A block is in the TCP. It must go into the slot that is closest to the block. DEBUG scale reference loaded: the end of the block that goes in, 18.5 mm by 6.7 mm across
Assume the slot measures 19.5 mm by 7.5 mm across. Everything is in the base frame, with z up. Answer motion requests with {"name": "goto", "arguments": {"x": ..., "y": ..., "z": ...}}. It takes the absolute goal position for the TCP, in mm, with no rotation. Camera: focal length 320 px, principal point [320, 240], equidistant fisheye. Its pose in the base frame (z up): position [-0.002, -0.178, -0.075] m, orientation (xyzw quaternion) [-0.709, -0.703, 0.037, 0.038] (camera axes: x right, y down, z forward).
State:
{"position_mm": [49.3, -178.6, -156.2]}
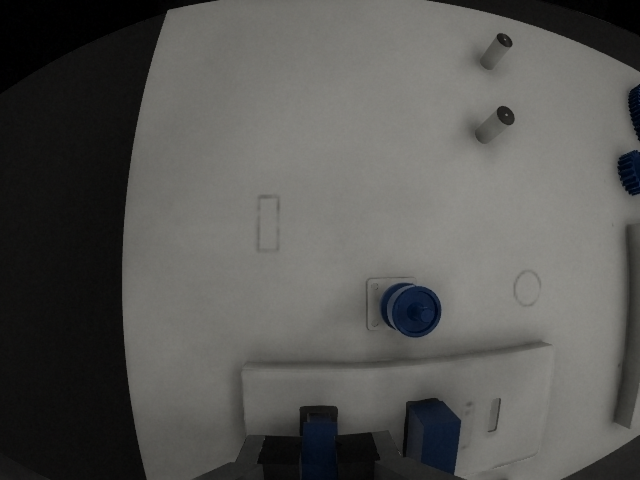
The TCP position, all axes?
[49.3, -178.6, -156.2]
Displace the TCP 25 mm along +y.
{"name": "goto", "arguments": {"x": 49.3, "y": -153.6, "z": -156.2}}
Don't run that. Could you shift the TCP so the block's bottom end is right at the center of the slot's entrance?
{"name": "goto", "arguments": {"x": 49.7, "y": -179.0, "z": -159.3}}
